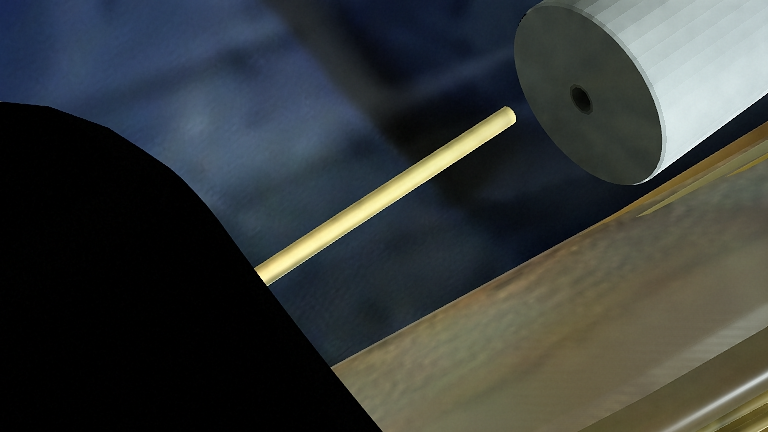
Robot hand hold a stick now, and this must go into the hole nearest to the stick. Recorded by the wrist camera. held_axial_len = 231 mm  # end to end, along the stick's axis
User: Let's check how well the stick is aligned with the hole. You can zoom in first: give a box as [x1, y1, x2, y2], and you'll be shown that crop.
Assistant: [370, 20, 630, 280]
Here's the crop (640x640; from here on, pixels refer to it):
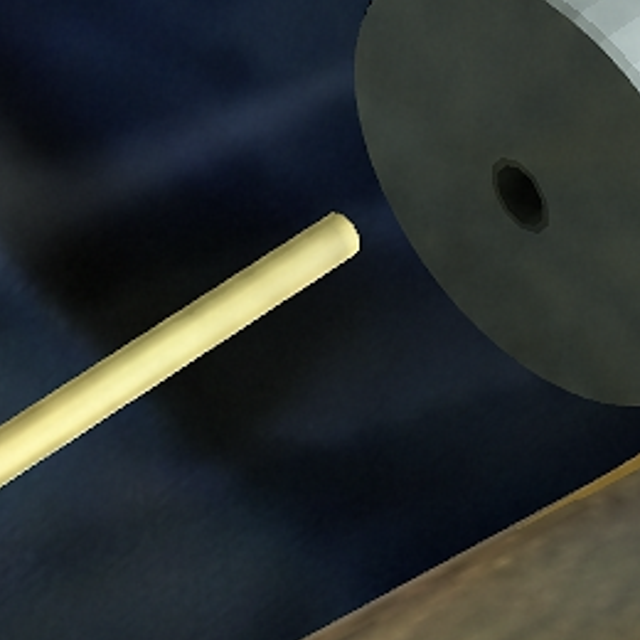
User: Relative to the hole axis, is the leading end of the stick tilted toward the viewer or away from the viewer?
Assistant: Away
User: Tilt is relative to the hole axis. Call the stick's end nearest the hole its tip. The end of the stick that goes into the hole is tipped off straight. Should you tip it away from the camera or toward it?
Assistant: toward
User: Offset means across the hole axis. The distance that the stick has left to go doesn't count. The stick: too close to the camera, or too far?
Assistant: Too far
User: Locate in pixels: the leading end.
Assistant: (343, 233)
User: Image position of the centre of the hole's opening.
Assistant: (519, 195)
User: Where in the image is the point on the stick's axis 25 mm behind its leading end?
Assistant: (98, 397)
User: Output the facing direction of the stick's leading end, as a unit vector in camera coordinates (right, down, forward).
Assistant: [0.79, -0.54, 0.29]
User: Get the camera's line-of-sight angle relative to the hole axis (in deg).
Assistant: 59.1°
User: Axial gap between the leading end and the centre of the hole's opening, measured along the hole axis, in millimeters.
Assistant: 13 mm
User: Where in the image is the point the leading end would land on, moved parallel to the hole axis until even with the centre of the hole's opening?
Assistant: (463, 153)
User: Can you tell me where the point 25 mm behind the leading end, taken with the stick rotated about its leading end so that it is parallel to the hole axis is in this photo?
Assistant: (90, 401)
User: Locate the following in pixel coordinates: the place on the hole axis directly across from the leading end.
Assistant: (398, 278)
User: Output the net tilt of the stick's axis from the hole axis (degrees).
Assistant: 4.6°
